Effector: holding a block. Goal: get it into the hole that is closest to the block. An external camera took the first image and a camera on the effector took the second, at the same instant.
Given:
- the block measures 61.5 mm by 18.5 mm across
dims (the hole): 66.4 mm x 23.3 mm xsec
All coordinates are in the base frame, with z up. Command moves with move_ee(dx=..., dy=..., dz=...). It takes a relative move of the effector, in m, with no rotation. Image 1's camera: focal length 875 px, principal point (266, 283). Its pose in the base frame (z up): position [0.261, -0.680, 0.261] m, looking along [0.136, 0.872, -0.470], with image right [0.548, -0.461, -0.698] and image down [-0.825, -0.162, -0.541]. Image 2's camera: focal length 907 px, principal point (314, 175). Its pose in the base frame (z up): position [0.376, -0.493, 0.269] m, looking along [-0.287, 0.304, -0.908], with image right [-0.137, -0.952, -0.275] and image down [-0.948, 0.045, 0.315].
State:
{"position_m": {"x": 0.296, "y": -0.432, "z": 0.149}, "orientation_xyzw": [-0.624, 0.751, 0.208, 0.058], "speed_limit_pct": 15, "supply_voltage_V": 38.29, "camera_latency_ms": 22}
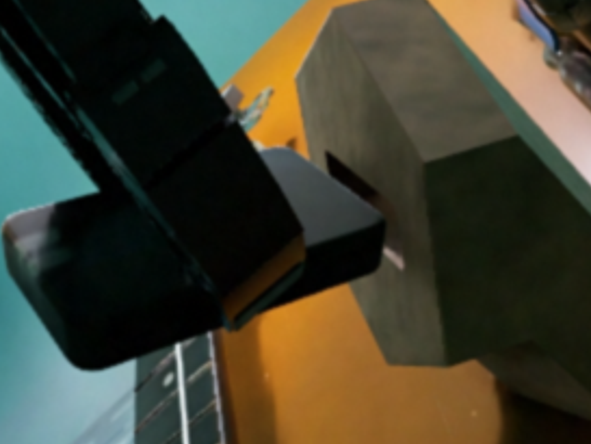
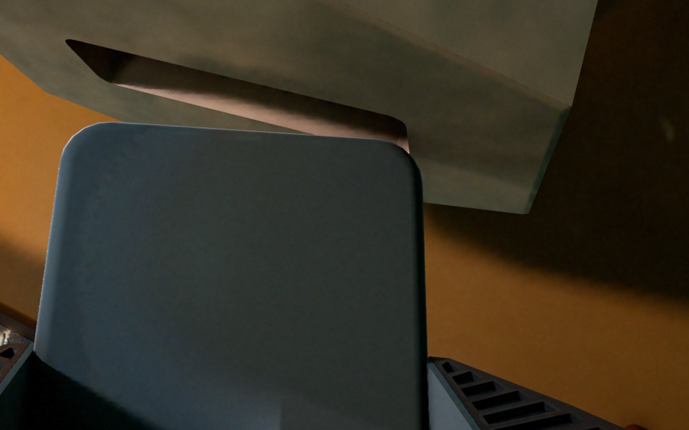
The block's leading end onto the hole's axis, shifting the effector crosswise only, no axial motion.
move_ee(dx=-0.002, dy=0.007, dz=-0.006)
